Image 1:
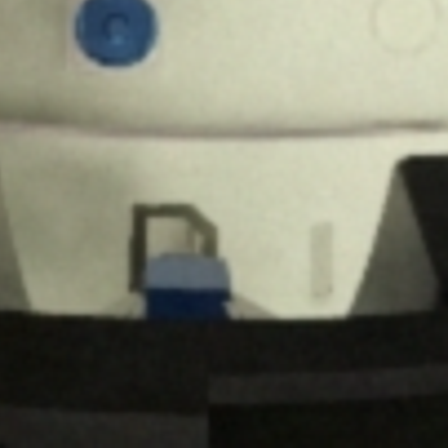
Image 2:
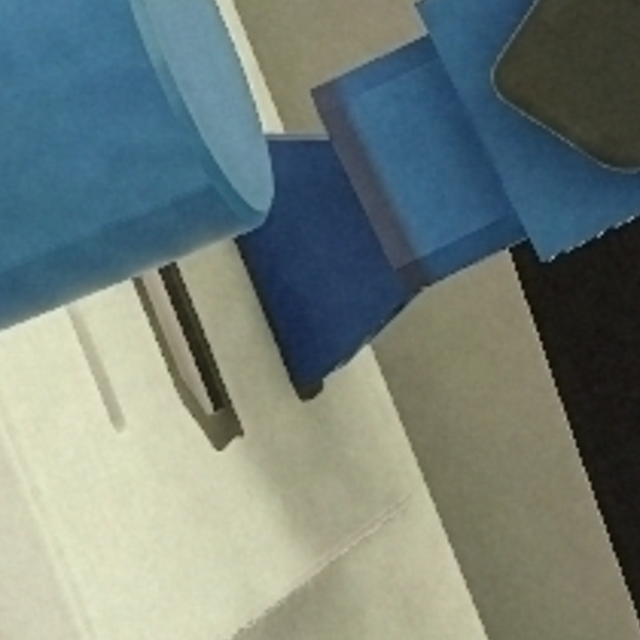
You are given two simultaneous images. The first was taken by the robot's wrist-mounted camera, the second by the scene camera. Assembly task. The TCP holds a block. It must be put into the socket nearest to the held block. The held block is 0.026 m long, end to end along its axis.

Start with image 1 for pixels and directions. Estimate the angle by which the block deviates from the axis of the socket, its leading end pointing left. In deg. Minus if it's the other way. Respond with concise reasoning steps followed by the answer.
Leading end at (183, 298)
10 mm back along its center line: (183, 318)
If it were straight, that would be at (189, 313)
The difference has a component of 5.2 px left
At about 6.47 px/mm, that's 5.2 / 6.47 = 0.8 mm
Its tail end leans asin(0.8 / 10) = 5° that way, so its leading end points right
=> -5

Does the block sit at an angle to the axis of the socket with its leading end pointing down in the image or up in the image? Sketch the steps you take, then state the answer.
Leading end at (183, 298)
10 mm back along its center line: (183, 318)
If it were straight, that would be at (189, 313)
The difference has a component of 4.2 px down in the image
At about 5.77 px/mm, that's 4.2 / 5.77 = 0.7 mm
Its tail end leans asin(0.7 / 10) = 4° that way, so its leading end points up in the image
=> Up

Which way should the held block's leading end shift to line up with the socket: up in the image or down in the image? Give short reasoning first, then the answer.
Leading end at (183, 298), socket at (173, 265)
Gap along the axis ≈ 17.1 mm
Pushed straight in, it lands at (176, 276)
Its miss has a component of 11.0 px down in the image
Scale that way ≈ 5.08 px/mm
Offset = 11.0 / 5.08 = 2.2 mm
=> Up
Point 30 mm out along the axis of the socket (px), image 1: (187, 305)
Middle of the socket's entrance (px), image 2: (167, 300)
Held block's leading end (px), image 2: (361, 192)
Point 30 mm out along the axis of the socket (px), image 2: (531, 155)
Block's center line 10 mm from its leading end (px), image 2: (481, 133)
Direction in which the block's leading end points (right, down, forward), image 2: [-0.88, 0.44, 0.16]
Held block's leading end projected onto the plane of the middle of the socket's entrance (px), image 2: (155, 275)

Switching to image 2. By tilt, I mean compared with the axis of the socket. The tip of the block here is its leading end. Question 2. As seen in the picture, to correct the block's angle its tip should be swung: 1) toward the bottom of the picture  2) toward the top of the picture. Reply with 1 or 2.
2

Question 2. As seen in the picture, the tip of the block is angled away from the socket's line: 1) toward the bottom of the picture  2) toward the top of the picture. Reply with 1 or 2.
1
